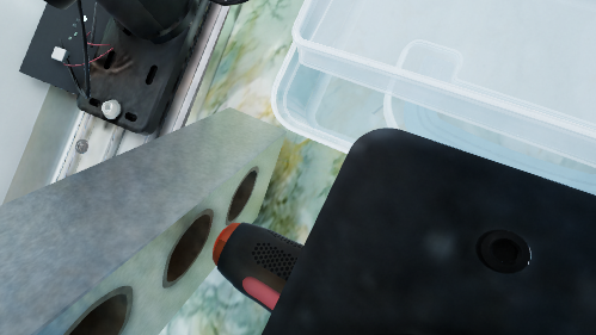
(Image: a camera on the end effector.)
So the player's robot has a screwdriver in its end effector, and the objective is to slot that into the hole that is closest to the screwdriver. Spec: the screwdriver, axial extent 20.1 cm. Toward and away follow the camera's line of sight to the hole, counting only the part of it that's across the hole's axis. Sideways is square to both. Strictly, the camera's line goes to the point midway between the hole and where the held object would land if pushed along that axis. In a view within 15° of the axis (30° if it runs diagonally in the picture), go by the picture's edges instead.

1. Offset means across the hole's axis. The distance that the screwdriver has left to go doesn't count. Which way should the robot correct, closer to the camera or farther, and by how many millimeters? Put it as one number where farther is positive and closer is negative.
-13.6 mm
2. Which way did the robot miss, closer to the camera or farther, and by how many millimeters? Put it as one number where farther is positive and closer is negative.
+13.6 mm
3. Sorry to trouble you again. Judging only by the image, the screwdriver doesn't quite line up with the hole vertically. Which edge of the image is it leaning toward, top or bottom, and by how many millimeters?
Top, 8.9 mm
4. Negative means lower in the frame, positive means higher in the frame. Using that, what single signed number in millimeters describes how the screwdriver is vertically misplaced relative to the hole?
+8.9 mm
